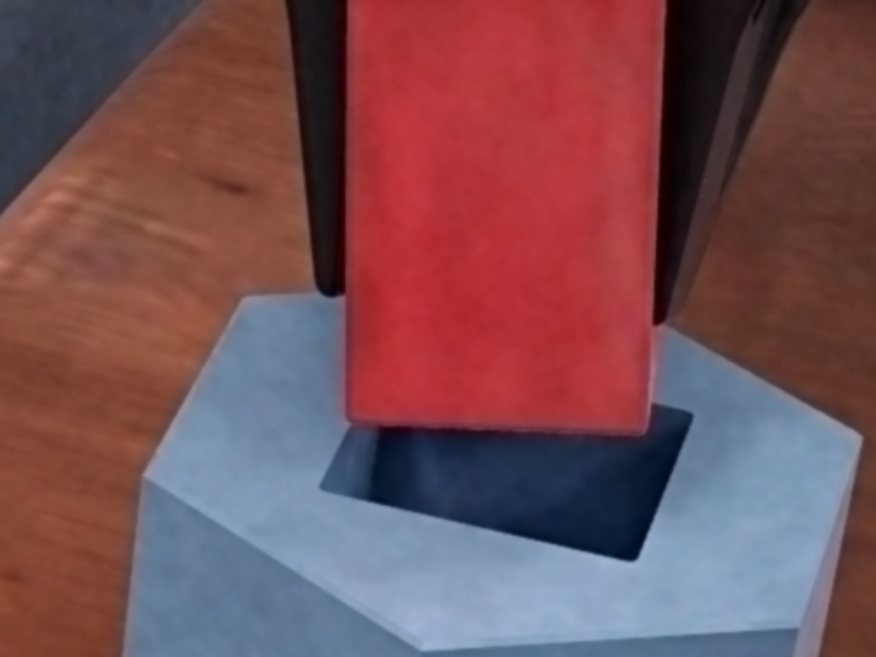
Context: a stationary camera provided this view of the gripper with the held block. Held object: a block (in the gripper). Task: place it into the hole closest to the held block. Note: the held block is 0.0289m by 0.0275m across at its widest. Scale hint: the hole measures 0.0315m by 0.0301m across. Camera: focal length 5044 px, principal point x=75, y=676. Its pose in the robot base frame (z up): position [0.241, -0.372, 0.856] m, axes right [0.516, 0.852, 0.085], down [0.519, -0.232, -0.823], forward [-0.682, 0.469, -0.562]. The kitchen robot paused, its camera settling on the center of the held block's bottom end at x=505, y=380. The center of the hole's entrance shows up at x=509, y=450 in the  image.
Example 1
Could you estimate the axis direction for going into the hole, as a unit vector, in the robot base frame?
[0.00, 0.00, -1.00]

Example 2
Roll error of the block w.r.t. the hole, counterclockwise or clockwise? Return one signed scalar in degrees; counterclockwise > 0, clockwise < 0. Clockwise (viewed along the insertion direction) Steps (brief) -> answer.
Across its lower end, its midline runs from x=357, y=374 to x=653, y=386
Matched to the hole, that would run from x=361, y=367 to x=651, y=393
So it's rolled about 8° counterclockwise
=> 8

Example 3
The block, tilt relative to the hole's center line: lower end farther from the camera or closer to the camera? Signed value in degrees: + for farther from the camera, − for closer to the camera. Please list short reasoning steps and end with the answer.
If it were straight, the block would be seen about 60° from end-on
It's seen about 69° from end-on
Its tail end leans 69 - 60 = 9° farther from the camera, so its lower end points closer to the camera
=> -9

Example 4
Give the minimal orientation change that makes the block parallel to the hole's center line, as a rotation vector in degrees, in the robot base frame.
[0, 11, 0]

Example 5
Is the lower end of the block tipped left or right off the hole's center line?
Right

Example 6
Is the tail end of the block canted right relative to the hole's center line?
No

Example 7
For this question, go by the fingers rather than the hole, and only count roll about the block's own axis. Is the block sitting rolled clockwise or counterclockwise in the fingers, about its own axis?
Counterclockwise

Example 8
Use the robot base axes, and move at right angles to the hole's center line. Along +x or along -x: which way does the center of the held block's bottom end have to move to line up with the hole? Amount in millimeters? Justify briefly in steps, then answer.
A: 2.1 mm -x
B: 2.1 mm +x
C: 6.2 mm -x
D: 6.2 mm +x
Move right ≈ 1.5 mm, along [0.64, 0.77, 0.00]
Move farther from the camera ≈ -1.5 mm, along [-0.77, 0.64, 0.00]
x: 1.5 × 0.64 + -1.5 × -0.77 = 2.1 mm
=> B

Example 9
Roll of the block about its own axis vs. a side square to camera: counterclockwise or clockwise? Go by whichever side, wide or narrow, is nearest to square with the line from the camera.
Clockwise

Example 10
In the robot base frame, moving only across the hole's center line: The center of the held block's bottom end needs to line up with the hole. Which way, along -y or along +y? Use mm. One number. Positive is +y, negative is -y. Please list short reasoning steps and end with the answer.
Move right ≈ 1.5 mm, along [0.64, 0.77, 0.00]
Move farther from the camera ≈ -1.5 mm, along [-0.77, 0.64, 0.00]
y: 1.5 × 0.77 + -1.5 × 0.64 = 0.2 mm
=> 0.2

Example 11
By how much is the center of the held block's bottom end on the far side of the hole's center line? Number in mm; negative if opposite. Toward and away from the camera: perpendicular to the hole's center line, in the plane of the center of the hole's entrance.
1.5

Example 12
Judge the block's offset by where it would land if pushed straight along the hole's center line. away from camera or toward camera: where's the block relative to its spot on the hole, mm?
away from camera, 1.5 mm

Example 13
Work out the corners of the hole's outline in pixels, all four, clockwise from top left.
x=391, y=344, x=695, y=412, x=636, y=563, x=317, y=489

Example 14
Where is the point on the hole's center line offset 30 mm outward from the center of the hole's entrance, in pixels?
x=552, y=182

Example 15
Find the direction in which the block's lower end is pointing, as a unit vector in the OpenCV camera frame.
[0.02, 0.91, 0.42]

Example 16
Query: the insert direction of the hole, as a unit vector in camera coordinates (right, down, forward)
[-0.09, 0.82, 0.56]

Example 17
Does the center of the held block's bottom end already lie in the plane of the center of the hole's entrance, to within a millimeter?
No

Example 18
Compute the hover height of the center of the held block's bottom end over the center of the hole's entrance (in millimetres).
6.9

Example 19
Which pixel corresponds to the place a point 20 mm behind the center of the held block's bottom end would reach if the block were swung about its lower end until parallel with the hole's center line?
x=533, y=201

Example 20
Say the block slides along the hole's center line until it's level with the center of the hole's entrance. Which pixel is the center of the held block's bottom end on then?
x=495, y=440

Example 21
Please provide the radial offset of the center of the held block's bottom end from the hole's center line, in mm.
2.1
